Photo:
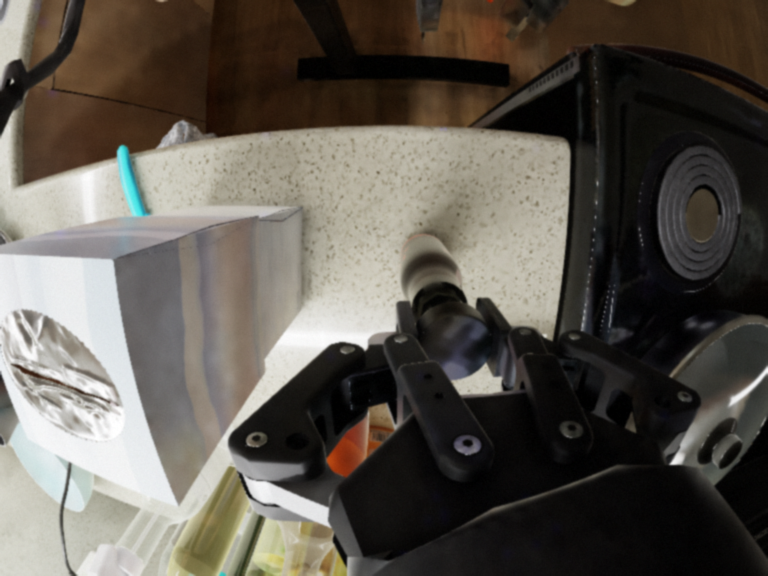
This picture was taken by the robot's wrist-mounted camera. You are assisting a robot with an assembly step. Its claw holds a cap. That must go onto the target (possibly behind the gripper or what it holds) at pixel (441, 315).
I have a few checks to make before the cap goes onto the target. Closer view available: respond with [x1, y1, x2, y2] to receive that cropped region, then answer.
[380, 230, 540, 390]
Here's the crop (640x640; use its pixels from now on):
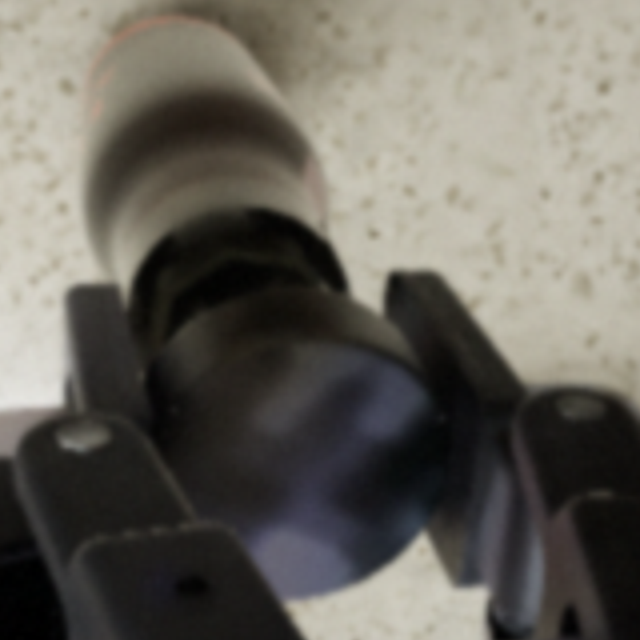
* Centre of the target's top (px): (247, 341)
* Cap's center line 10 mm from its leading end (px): (296, 468)
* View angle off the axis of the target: 22°
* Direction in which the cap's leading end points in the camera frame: [-0.03, -0.40, 0.91]
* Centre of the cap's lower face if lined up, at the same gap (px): (286, 468)
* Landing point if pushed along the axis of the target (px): (240, 299)

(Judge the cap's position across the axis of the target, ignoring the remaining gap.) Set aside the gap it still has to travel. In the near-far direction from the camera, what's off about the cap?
It's too near the camera.

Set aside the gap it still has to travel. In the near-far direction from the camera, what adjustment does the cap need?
Move it farther from the camera.

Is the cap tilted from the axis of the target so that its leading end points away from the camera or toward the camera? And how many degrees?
9° toward

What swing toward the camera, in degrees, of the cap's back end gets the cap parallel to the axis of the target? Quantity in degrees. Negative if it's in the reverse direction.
9
